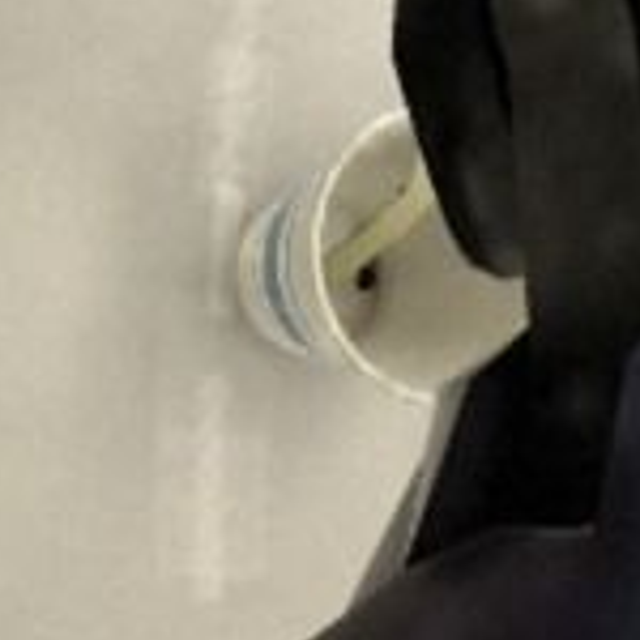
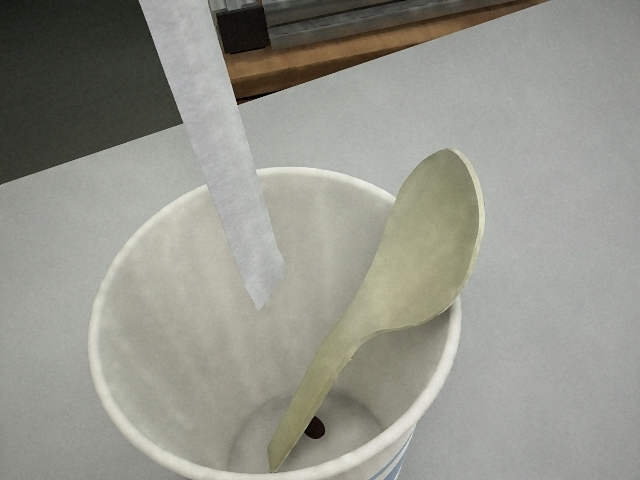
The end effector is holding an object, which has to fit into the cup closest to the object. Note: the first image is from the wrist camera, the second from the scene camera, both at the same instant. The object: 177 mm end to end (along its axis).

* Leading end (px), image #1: (452, 249)
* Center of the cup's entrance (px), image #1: (452, 253)
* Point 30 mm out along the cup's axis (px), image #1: (511, 244)
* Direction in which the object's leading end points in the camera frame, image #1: [-0.56, 0.10, 0.82]
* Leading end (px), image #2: (272, 291)
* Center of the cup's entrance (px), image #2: (271, 299)
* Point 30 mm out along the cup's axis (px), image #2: (252, 217)
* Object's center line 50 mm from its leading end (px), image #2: (223, 139)
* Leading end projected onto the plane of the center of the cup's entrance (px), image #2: (273, 294)
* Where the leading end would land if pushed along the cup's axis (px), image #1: (449, 249)

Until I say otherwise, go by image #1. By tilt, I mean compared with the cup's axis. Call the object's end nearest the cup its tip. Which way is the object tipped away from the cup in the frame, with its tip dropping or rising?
rising

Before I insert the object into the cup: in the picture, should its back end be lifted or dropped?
Lifted

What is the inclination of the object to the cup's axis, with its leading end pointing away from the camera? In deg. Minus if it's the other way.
1

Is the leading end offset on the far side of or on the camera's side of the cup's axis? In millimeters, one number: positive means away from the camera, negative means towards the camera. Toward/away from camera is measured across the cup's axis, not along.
-0.8
